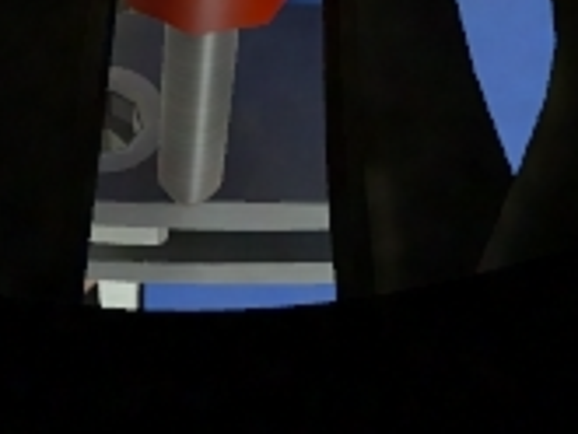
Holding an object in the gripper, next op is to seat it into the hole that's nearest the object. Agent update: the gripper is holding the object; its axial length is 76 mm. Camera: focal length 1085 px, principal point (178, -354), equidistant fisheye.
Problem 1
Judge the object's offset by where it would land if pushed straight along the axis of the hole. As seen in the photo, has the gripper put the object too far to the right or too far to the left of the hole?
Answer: It has put it too far to the right.
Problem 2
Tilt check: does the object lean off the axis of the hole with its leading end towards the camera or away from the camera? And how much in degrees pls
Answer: Towards, 9°
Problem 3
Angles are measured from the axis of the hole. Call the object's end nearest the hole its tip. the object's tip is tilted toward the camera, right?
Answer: yes
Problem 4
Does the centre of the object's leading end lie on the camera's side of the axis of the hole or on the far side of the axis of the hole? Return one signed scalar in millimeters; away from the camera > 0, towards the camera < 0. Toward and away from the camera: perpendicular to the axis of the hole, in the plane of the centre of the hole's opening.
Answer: -15.1
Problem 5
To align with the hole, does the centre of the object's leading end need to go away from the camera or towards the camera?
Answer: Away
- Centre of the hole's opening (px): (104, 117)
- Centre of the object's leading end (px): (187, 200)
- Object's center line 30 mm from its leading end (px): (202, 24)
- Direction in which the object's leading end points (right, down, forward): [-0.04, 0.90, 0.44]
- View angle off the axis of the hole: 30°
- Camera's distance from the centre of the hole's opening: 14.1 cm
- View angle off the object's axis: 35°
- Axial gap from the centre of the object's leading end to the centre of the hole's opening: 6.8 mm
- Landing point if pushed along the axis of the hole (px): (186, 224)
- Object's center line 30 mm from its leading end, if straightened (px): (199, 62)
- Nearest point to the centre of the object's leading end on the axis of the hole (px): (102, 90)
